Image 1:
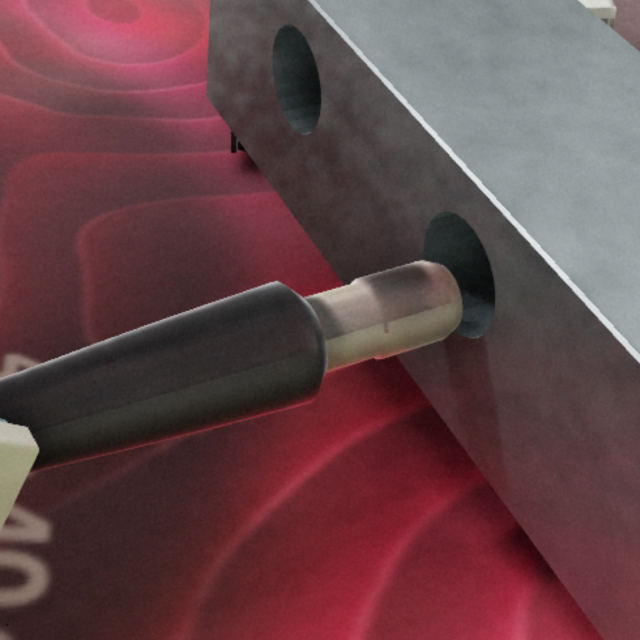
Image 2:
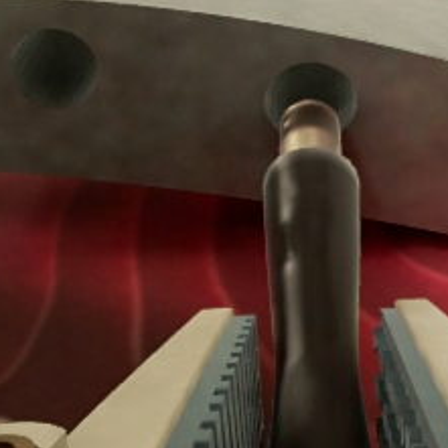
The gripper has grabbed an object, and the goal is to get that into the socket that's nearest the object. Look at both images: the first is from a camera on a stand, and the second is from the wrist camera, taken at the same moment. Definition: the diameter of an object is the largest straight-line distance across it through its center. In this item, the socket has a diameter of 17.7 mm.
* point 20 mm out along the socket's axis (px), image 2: (311, 155)
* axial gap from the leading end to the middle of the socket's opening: 1.9 mm

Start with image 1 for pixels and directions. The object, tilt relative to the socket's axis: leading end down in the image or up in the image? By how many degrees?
0°
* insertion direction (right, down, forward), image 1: [0.88, -0.25, 0.42]
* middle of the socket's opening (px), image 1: (457, 275)
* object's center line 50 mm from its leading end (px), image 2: (311, 290)
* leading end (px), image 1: (444, 296)
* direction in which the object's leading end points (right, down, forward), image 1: [0.88, -0.25, 0.41]

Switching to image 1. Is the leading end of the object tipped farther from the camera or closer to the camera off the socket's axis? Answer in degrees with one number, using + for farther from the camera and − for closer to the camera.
0
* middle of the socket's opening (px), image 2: (310, 102)
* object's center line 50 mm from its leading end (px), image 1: (91, 399)

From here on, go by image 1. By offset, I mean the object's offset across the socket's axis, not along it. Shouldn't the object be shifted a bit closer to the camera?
Yes

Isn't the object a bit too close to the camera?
No

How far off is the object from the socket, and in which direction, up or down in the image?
2.2 mm down
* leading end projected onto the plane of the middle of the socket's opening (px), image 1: (455, 292)
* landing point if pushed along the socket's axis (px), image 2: (309, 115)
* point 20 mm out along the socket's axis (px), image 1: (327, 312)
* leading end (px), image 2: (309, 120)
